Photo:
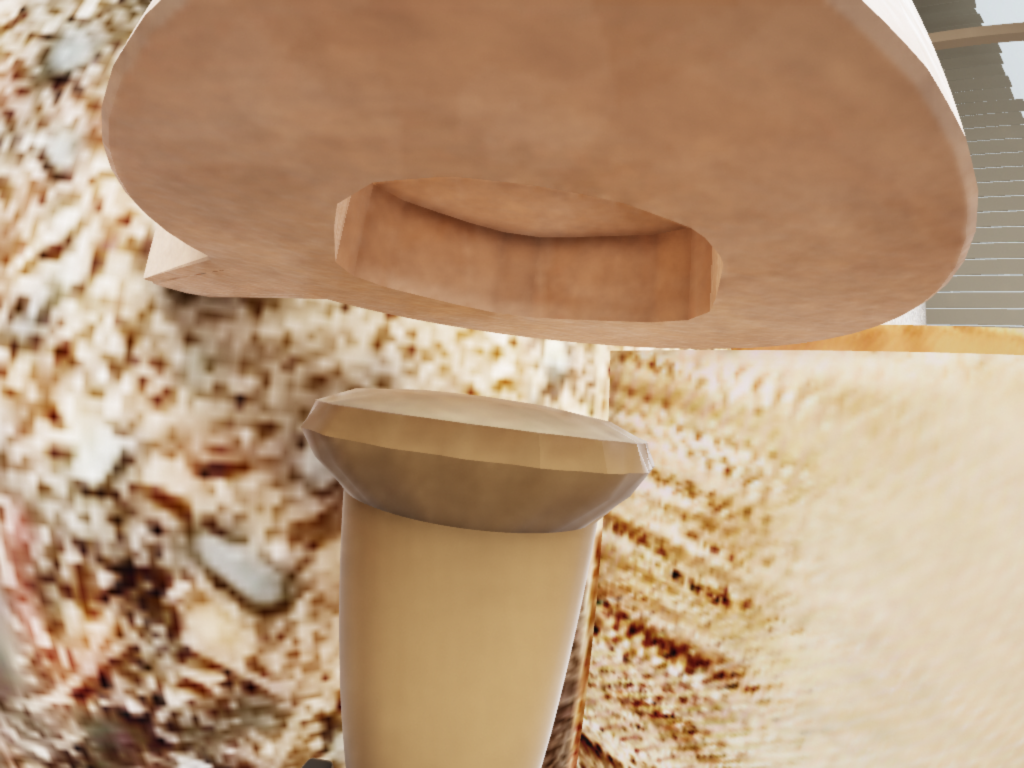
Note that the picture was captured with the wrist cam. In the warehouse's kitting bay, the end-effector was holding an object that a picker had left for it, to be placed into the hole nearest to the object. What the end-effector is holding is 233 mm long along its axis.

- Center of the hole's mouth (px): (524, 277)
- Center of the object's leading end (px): (484, 396)
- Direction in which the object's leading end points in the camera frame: [0.13, -0.99, 0.08]
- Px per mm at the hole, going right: 7.3
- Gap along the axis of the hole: 1.7 cm
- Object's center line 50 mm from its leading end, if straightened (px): (448, 700)
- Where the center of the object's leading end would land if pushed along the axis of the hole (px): (500, 281)

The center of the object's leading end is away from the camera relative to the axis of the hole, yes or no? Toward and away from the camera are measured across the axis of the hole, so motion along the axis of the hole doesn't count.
Yes

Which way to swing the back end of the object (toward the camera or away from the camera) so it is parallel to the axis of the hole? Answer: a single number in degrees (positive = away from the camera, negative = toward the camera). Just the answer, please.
1

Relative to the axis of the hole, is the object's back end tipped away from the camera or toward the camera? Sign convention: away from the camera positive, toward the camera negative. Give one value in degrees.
-1
